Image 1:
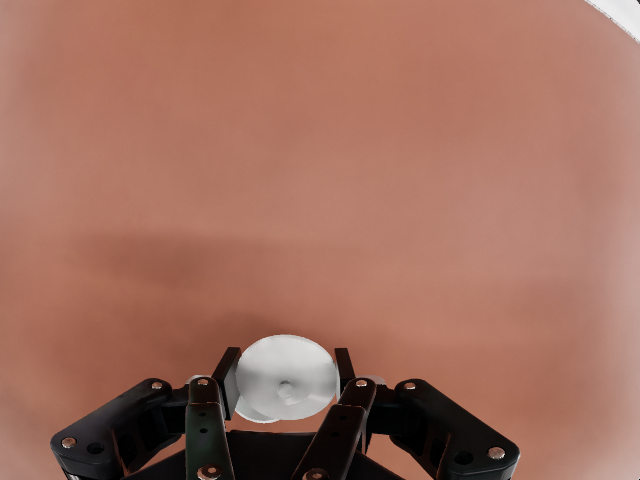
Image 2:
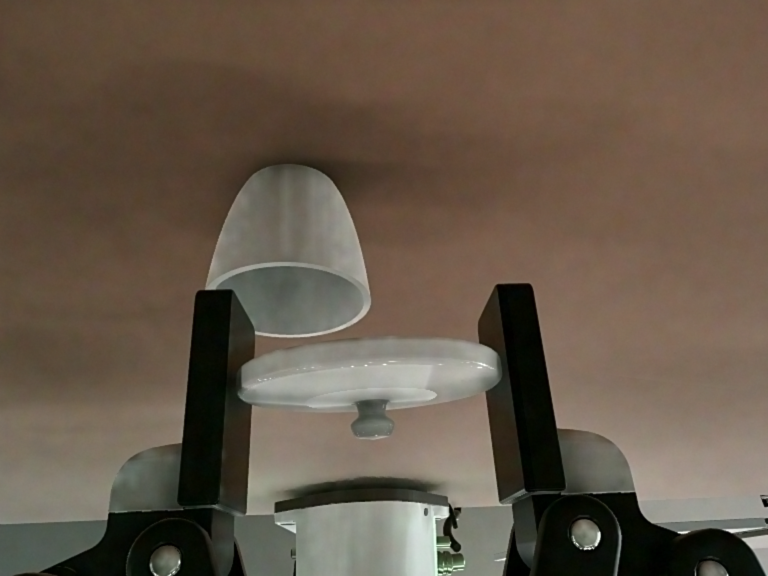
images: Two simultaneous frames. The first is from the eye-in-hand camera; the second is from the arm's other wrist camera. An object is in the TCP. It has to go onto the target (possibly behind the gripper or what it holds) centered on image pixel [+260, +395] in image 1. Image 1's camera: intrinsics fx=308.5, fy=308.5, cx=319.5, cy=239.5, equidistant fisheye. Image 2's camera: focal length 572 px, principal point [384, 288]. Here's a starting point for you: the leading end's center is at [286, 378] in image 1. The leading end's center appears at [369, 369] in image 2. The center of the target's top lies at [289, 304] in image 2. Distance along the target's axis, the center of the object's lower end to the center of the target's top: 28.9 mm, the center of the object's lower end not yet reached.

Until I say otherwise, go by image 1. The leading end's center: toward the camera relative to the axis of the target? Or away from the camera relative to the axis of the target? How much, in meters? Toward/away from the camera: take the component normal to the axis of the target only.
toward, 0.0309 m
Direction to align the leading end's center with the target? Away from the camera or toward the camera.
away
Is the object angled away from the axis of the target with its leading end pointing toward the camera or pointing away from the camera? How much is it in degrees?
toward, 8°
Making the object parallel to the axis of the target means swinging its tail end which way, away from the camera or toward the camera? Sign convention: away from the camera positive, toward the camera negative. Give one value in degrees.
-8
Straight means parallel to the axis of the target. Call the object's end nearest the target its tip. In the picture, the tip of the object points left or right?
left
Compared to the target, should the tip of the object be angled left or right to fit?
Right.
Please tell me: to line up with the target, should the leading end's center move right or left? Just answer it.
left
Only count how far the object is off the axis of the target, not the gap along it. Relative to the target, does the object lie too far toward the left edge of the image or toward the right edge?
It lies too far toward the right edge.
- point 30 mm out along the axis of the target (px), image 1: [253, 421]
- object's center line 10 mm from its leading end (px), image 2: [372, 420]
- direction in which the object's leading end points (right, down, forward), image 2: [-0.07, -0.94, 0.34]
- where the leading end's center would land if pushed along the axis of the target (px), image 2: [363, 246]
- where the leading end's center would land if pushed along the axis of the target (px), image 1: [289, 357]
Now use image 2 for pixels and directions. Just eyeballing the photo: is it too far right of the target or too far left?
It's too far right.
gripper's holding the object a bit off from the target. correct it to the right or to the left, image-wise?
to the left
